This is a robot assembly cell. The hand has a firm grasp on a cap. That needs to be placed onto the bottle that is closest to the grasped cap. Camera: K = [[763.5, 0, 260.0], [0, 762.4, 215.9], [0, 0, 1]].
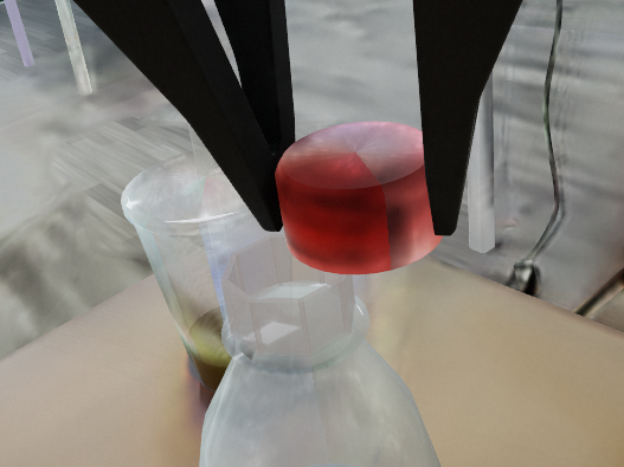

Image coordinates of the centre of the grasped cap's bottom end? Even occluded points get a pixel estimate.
[363, 228]
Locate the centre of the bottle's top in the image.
[286, 265]
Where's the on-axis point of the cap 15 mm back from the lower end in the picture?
[355, 162]
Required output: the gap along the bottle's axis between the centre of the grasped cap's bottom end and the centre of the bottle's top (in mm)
5.3 mm
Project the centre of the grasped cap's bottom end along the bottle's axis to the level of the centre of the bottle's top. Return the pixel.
[365, 251]
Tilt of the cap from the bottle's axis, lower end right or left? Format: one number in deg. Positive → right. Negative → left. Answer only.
1.2
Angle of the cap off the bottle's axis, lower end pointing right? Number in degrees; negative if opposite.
1.2
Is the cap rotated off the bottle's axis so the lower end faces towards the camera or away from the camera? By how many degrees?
0.0°
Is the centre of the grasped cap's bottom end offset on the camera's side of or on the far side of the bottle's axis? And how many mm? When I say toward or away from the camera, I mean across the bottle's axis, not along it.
Far side, 2.0 mm
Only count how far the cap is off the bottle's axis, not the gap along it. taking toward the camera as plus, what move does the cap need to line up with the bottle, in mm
+2.0 mm
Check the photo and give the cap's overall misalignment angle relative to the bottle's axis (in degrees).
1.2°
